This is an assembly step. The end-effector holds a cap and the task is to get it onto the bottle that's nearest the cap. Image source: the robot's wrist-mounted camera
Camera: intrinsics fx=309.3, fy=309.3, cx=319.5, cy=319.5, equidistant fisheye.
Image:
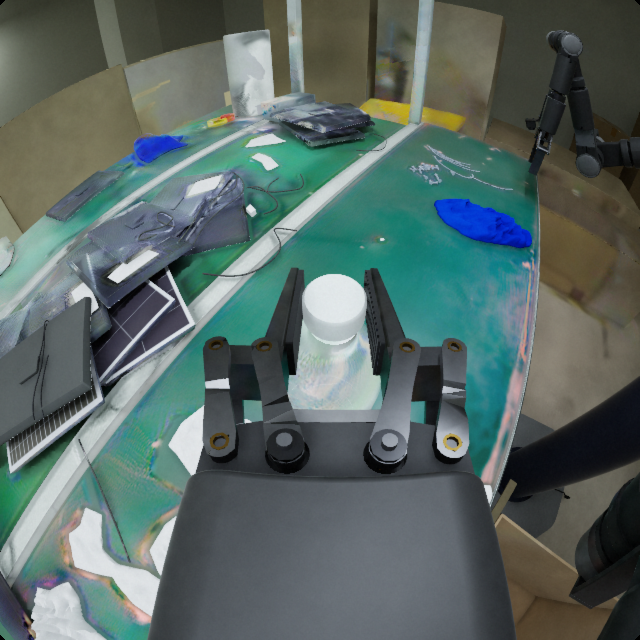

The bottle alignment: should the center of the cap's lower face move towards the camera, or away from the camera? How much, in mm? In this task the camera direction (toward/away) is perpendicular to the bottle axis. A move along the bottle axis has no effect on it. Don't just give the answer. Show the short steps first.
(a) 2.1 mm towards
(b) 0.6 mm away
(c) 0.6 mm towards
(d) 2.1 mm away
Bottom at (334, 314), bottle at (333, 323)
Gap along the axis ≈ 12.2 mm
Pushed straight on, it lands at (333, 326)
Its miss has a component of 2.9 px towards the camera
Scale that way ≈ 1.35 px/mm
Offset = 2.9 / 1.35 = 2.1 mm
Answer: d
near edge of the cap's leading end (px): (333, 342)
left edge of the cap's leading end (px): (302, 313)
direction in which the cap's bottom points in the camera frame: [0.02, 0.53, 0.85]
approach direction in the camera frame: [0.01, 0.59, 0.81]
